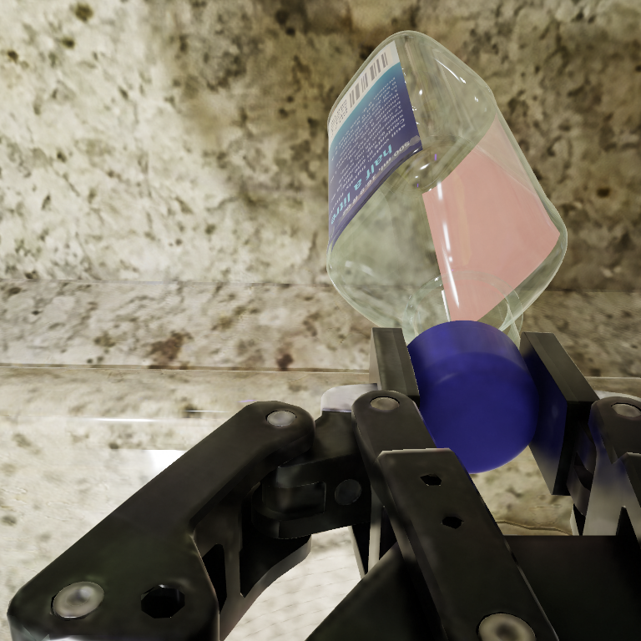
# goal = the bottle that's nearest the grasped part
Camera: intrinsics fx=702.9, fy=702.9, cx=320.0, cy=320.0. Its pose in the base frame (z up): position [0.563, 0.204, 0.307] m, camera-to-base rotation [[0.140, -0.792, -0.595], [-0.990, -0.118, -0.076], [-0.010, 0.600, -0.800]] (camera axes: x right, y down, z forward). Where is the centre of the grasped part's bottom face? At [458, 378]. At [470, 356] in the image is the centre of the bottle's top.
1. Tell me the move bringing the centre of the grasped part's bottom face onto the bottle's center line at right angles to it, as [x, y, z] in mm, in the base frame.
[1.3, -3.9, 0.0]
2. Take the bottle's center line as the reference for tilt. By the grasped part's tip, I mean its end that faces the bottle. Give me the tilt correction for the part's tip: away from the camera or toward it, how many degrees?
Toward the camera, 12°
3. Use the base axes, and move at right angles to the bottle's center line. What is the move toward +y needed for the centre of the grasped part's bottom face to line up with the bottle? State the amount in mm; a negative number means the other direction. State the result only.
-4
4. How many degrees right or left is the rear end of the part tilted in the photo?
3° right.
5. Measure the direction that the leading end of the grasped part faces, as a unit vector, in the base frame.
[-0.21, -0.04, -0.98]
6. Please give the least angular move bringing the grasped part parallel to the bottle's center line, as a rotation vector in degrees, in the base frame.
[2, -12, 0]
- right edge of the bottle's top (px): [522, 345]
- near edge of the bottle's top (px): [461, 317]
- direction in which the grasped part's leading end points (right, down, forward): [0.02, -0.41, 0.91]
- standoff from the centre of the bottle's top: 7 mm
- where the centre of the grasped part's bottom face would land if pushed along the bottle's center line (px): [454, 358]
